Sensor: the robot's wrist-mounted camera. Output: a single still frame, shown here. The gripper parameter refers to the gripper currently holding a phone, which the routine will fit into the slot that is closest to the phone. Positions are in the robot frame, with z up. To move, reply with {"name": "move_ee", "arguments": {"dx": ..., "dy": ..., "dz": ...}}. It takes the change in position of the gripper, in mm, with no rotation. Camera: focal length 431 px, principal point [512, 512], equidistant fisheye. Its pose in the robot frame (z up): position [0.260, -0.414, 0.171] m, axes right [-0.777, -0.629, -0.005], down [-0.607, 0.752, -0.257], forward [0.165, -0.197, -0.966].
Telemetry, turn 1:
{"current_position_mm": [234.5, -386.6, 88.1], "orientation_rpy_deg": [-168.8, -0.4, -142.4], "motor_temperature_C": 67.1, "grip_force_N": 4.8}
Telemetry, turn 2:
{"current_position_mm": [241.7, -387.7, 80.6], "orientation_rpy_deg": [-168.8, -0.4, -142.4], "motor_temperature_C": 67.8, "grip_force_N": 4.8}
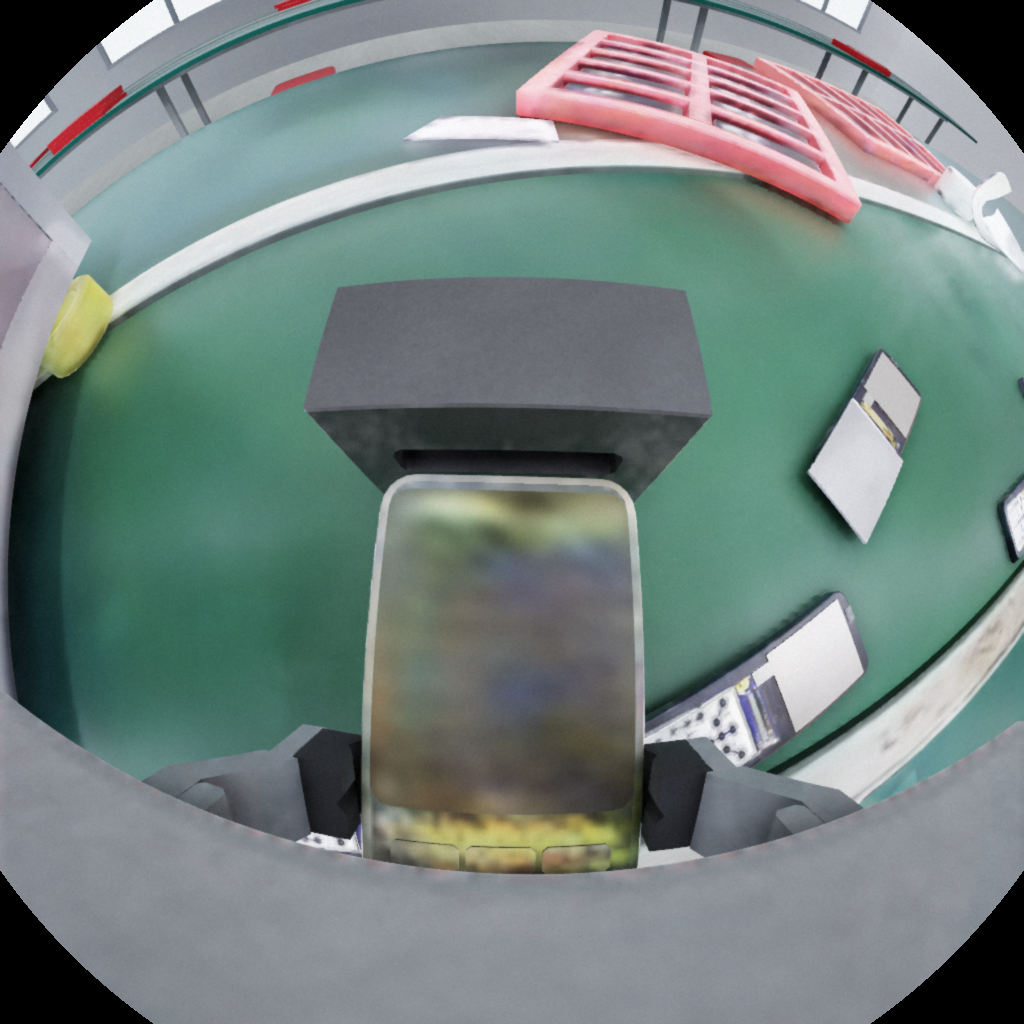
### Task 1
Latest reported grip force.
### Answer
4.8 N

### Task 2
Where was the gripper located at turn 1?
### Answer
[234.5, -386.6, 88.1]
